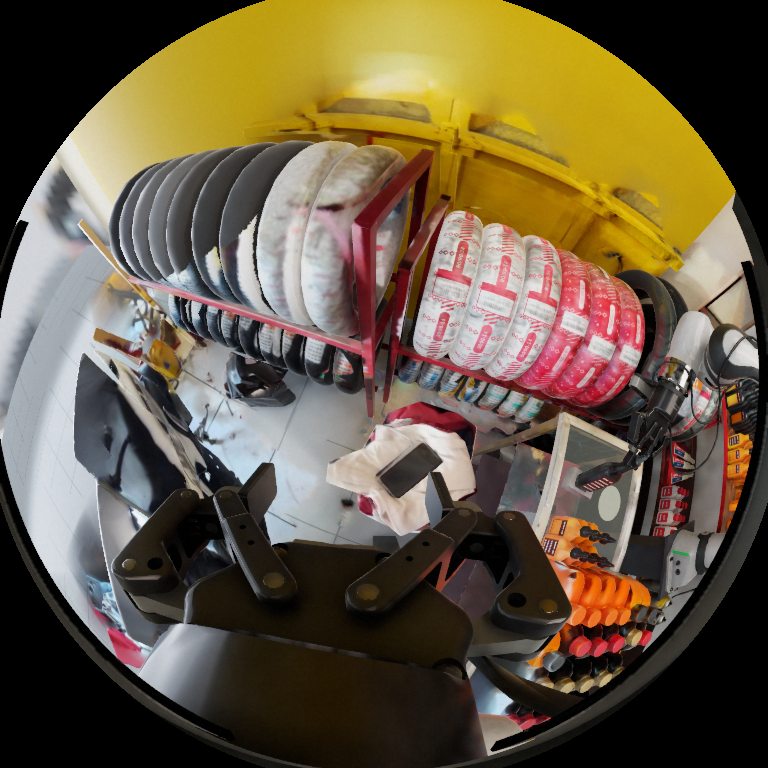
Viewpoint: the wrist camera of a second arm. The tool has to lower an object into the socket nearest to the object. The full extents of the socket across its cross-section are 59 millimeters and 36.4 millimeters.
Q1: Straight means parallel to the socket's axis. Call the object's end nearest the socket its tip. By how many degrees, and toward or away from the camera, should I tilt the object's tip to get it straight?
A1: 6 degrees, away from the camera.
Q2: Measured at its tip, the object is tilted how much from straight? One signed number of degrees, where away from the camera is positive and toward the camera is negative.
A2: -6°
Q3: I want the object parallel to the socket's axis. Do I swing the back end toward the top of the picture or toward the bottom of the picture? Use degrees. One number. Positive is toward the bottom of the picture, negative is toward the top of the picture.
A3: 11
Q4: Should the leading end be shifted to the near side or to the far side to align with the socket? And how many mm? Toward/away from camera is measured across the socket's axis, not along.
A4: Unclear from this view: somewhere between 4.0 mm to the near side and 11.0 mm to the far side. I'd look again from closer, or from another side.
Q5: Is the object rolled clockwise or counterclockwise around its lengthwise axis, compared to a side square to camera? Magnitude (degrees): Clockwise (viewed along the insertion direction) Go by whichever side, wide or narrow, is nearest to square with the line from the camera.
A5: 35 deg clockwise
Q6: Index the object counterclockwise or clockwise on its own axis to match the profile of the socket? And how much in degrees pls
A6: 2 deg clockwise
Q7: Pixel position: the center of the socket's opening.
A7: [583, 483]
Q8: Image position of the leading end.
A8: [584, 483]
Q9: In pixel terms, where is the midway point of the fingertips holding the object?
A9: [629, 466]
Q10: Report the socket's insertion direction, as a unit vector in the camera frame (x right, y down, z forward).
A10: [-0.03, 0.34, 0.94]
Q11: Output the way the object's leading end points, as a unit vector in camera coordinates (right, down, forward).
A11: [-0.14, 0.51, 0.85]
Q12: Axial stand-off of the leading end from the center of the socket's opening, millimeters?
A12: Hard to tell from this far: roughly 0 to 29 mm. A closer look would help.
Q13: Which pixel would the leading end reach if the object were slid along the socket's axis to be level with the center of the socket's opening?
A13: [583, 483]
